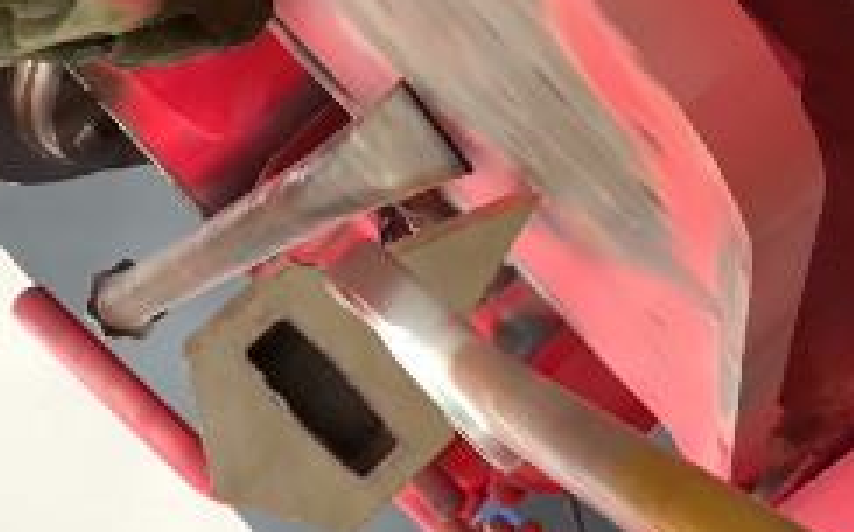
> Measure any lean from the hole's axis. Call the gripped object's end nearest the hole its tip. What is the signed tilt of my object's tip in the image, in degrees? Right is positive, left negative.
-5°
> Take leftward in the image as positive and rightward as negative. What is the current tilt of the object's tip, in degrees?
5°
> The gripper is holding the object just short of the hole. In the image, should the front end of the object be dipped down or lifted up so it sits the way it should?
down
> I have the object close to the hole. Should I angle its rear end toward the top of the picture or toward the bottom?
Top
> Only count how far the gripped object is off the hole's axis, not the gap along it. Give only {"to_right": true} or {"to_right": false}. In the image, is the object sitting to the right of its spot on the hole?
{"to_right": false}
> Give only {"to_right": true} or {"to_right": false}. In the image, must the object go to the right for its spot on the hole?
{"to_right": true}
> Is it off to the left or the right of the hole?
left
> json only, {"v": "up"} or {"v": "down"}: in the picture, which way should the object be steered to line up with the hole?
{"v": "down"}
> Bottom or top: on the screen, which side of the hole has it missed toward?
top
